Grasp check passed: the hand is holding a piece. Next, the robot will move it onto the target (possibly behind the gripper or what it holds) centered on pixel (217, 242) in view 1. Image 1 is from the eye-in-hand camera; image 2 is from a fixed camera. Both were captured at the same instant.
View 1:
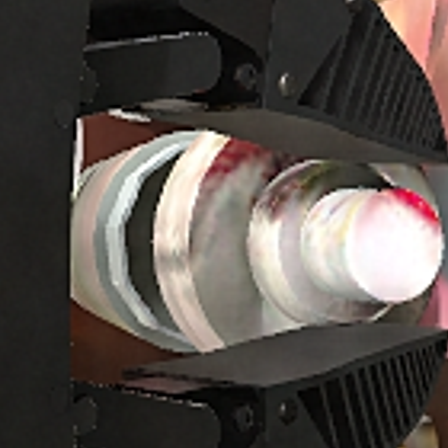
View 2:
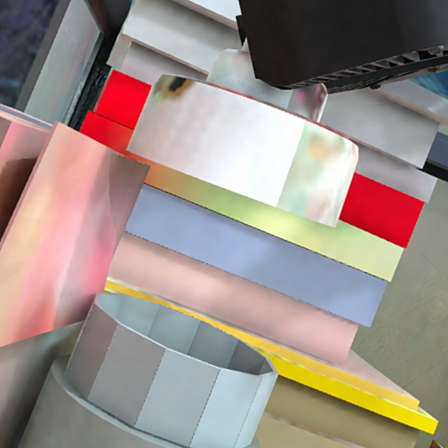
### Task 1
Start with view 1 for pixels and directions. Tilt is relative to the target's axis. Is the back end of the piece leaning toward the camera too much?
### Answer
No

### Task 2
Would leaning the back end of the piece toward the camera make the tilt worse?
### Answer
No

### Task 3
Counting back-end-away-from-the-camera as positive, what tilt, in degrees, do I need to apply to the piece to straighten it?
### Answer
-1.9 degrees

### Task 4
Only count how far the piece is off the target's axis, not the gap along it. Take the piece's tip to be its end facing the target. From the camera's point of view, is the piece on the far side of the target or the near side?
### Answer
The far side
